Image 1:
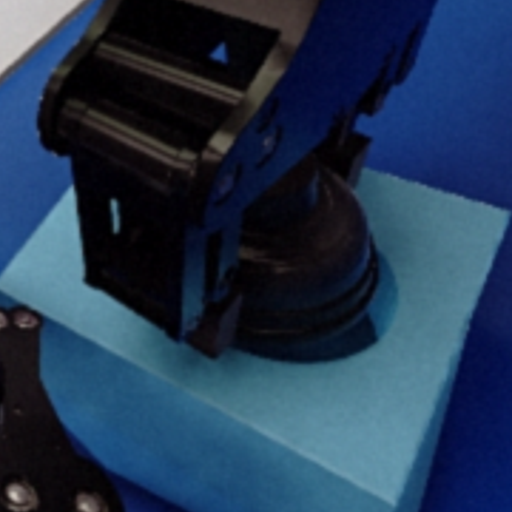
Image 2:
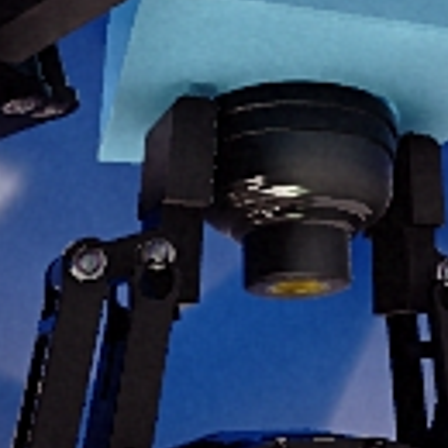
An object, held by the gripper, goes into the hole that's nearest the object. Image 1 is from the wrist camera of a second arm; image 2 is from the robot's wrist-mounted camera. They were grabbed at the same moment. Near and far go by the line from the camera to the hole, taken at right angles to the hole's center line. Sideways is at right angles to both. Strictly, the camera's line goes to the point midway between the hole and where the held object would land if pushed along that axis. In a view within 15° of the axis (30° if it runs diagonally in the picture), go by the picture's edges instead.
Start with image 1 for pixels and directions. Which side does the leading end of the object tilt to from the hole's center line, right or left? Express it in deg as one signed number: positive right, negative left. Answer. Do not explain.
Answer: +5
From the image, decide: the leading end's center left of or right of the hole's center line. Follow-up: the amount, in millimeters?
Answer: 2.8 mm left
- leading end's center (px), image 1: (252, 260)
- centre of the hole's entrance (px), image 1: (267, 268)
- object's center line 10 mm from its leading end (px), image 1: (253, 230)
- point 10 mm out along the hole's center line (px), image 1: (273, 239)
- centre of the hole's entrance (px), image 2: (291, 125)
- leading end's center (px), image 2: (292, 128)
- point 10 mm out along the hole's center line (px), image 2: (293, 173)
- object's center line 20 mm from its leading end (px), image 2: (295, 226)
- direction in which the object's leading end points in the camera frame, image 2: [-0.06, -0.88, 0.46]
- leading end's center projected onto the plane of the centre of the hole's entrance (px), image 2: (291, 120)
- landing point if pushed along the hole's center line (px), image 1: (251, 265)
